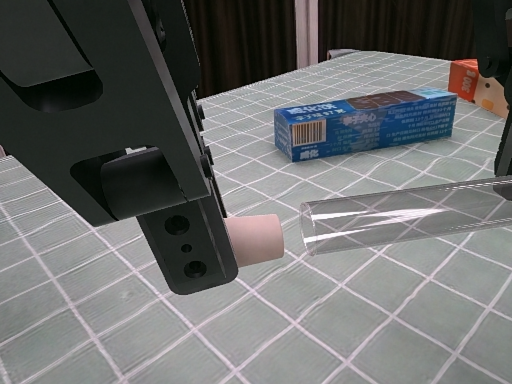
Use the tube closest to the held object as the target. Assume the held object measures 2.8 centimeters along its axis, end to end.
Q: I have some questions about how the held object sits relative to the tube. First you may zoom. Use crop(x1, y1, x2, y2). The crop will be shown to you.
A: crop(210, 180, 360, 330)
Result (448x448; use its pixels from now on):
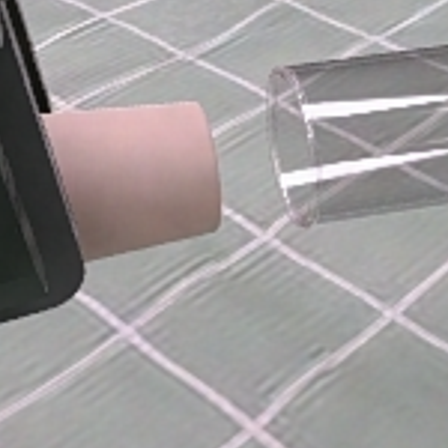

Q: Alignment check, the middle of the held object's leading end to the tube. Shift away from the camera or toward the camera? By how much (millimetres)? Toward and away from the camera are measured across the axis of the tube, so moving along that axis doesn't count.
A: 2 mm away

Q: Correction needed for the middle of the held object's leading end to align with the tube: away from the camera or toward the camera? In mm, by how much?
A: 2 mm away

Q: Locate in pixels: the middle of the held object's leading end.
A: [207, 166]

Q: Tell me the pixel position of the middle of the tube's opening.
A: [287, 147]

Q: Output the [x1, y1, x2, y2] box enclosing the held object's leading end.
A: [193, 100, 223, 232]

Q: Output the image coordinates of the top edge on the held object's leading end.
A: [197, 100]

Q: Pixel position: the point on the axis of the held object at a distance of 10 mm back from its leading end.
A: [124, 179]

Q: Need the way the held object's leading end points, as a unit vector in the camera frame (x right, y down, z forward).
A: [0.98, -0.14, 0.12]

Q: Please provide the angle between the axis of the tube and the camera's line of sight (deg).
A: 75.9

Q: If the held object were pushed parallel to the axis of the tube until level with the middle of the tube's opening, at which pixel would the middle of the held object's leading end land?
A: [291, 154]
